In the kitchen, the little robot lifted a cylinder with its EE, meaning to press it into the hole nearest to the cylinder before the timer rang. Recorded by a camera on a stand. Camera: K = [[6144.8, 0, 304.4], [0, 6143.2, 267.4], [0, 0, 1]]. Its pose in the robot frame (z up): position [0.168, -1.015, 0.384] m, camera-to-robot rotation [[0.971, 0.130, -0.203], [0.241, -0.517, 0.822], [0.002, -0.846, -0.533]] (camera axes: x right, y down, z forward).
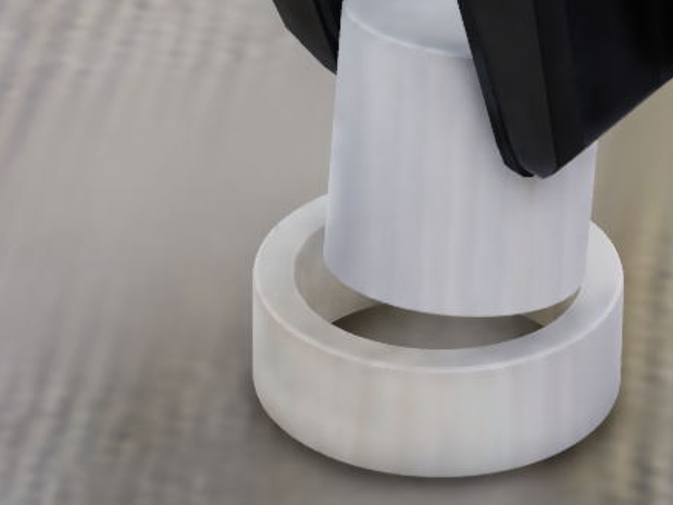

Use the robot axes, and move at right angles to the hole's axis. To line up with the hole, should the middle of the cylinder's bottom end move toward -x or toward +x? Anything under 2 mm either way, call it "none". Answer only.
-x
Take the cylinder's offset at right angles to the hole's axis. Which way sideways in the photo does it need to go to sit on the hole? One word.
left
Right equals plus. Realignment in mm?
-1.8 mm
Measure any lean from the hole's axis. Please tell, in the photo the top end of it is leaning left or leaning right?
right
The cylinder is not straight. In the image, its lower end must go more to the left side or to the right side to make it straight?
right
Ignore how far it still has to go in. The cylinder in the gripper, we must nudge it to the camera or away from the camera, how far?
Away from the camera, 6.5 mm.
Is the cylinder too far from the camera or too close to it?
Too close to the camera, by 6.5 mm.
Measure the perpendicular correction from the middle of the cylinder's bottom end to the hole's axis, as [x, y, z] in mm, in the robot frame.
[-3.1, 6.0, 0.0]
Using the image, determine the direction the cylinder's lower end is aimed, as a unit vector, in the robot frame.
[-0.03, -0.17, -0.99]
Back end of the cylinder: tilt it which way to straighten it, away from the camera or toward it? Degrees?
Toward the camera, 9°
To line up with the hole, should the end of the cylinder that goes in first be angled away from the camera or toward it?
away
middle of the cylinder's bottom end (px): (454, 264)
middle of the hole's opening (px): (438, 267)
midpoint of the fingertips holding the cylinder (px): (506, 73)
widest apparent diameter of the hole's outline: 291 px
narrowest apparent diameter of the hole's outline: 154 px
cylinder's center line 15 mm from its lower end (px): (464, 140)
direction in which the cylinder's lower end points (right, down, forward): [-0.07, 0.92, 0.39]
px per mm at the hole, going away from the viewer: 4.7
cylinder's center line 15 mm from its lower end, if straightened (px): (456, 149)
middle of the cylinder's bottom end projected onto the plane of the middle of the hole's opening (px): (453, 299)
